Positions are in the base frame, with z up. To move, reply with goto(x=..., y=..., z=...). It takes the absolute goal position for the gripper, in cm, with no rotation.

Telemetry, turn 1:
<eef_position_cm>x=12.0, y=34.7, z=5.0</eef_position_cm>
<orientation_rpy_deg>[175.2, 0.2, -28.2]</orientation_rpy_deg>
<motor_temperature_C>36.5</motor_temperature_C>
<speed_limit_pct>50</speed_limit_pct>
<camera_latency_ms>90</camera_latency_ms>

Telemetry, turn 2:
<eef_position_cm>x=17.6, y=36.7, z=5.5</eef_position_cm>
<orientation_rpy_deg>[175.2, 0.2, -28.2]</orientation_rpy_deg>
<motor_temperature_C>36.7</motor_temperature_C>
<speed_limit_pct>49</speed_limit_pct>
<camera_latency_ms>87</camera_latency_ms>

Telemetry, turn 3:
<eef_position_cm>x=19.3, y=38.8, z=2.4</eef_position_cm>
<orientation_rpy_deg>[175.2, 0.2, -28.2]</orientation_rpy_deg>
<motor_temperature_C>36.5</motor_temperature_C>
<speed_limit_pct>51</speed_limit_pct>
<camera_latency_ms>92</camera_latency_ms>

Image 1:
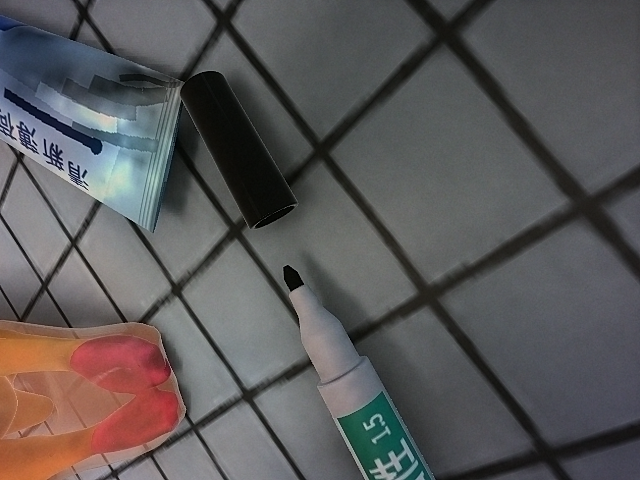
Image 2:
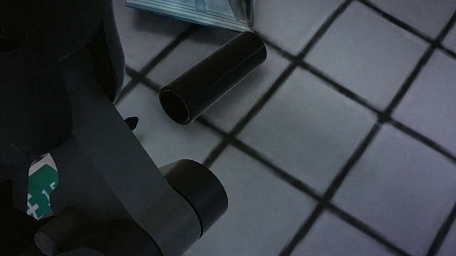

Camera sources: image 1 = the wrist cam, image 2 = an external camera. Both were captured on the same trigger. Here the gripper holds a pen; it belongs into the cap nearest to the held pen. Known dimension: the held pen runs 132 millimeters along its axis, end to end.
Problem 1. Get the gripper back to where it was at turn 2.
goto(x=17.6, y=36.7, z=5.5)
